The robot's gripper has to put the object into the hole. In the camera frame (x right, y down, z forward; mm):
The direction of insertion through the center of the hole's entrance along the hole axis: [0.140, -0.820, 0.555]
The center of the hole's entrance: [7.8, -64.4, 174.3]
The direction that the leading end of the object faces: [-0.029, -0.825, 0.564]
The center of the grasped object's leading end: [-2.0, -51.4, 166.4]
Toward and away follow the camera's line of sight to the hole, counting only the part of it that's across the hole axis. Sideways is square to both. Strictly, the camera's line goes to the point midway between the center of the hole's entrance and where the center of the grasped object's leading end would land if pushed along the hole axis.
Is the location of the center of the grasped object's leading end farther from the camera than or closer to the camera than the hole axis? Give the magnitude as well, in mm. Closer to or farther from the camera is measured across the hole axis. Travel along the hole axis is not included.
farther, 1.9 mm

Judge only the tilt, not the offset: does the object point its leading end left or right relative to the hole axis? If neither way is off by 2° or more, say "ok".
left

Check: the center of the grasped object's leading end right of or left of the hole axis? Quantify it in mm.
left, 7.4 mm

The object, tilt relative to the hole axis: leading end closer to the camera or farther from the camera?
farther
